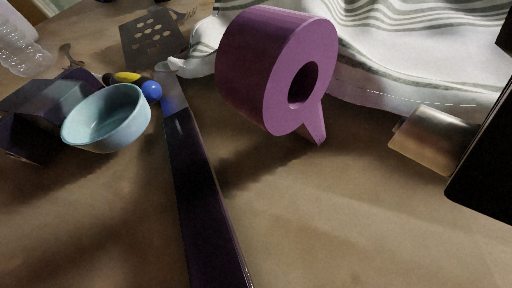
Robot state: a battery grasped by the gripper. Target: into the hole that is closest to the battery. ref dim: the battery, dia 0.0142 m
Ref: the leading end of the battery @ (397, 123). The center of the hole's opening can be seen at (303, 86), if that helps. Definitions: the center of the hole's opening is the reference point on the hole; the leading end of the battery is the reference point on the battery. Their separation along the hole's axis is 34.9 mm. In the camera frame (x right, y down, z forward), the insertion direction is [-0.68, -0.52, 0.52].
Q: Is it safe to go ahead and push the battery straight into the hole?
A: Yes. It's lined up and straight, so guide it straight in.
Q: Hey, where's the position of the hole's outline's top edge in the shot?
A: (315, 61)
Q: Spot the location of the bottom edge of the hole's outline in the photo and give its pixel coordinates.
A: (292, 108)
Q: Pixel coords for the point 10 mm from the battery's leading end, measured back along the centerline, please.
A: (436, 141)
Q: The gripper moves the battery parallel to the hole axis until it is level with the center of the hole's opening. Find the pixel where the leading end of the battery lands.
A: (303, 82)
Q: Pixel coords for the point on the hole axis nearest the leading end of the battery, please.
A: (394, 127)
